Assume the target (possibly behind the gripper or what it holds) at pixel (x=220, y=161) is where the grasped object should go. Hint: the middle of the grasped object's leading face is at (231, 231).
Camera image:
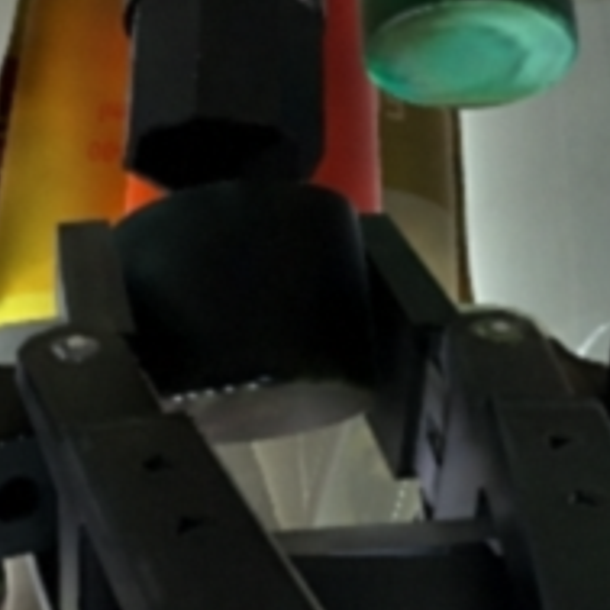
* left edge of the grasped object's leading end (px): (103, 244)
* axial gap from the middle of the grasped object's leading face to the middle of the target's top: 11.1 mm
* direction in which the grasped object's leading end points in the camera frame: [-0.05, -0.93, 0.36]
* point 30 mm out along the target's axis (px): (211, 369)
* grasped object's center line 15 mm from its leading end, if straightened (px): (226, 338)
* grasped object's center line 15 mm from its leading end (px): (244, 338)
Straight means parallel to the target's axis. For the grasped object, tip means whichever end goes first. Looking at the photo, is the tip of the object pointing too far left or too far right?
It's pointing too far left.
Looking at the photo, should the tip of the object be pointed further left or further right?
It should be pointed further right.
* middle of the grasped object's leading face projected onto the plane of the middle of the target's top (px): (234, 156)
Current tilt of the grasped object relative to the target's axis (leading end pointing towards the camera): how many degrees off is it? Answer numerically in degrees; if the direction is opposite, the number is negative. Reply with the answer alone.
1
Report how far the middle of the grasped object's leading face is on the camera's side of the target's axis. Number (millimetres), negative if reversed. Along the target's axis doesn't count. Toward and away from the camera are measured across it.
1.7
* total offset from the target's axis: 2.5 mm
